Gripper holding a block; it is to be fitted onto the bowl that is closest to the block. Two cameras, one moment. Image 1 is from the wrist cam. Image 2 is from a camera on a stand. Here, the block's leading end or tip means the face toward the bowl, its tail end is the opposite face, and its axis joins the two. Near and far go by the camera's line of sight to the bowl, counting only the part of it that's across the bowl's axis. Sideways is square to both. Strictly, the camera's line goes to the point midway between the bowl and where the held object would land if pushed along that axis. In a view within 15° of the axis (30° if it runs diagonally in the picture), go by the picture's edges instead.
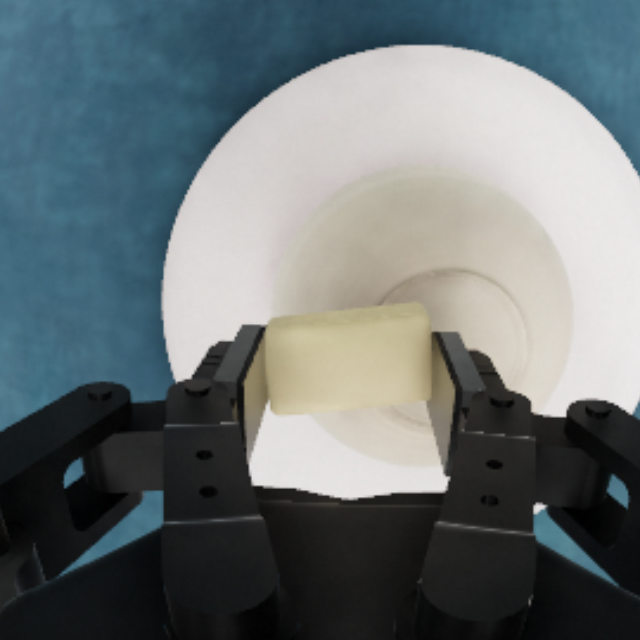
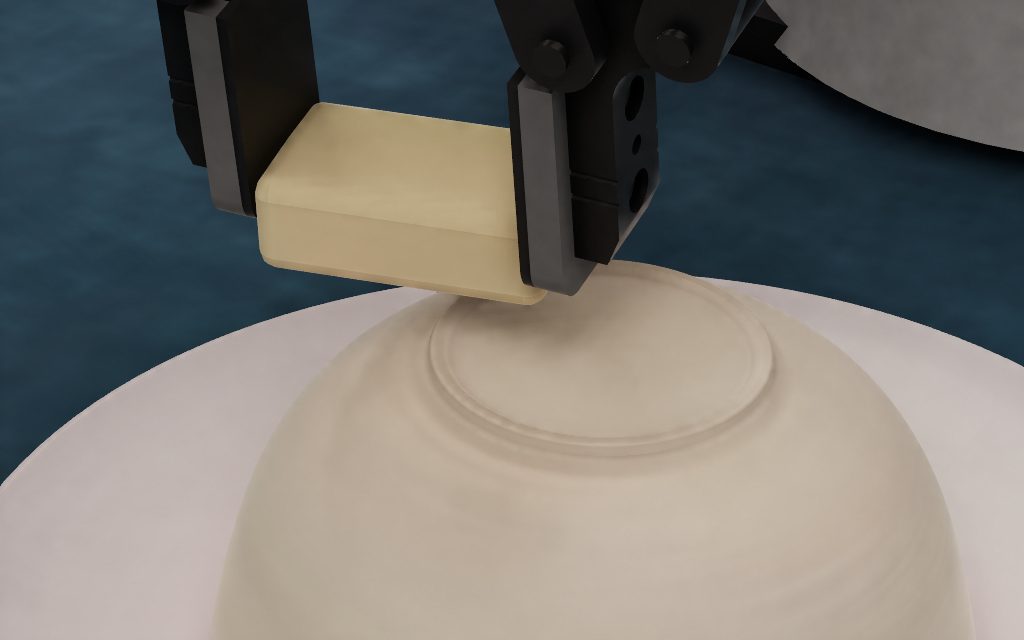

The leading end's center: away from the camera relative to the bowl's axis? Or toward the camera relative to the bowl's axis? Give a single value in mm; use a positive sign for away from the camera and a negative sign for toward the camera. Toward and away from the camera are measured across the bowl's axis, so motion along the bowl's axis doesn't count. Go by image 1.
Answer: -13.5
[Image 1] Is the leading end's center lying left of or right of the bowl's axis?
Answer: Left
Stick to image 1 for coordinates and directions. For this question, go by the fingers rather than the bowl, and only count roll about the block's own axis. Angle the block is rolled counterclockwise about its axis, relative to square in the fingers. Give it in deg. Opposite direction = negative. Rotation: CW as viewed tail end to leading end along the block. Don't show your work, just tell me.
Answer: 9
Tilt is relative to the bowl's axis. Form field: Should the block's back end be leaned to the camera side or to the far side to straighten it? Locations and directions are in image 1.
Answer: The back end should be leaned 4° to the camera side.
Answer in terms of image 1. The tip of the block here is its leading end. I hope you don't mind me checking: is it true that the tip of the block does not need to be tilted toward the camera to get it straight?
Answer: Yes
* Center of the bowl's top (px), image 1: [446, 352]
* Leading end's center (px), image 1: [348, 349]
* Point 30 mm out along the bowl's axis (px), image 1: [467, 384]
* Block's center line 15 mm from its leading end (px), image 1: [348, 369]
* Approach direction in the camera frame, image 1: [-0.02, 0.01, 1.00]
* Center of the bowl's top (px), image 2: [599, 353]
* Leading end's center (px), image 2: [425, 245]
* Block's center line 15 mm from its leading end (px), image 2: [421, 159]
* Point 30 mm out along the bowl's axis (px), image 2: [604, 171]
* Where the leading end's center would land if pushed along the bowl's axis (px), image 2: [425, 296]
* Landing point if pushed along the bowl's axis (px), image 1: [347, 342]
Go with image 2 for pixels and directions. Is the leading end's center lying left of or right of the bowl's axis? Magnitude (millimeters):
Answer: Left, 25.2 mm
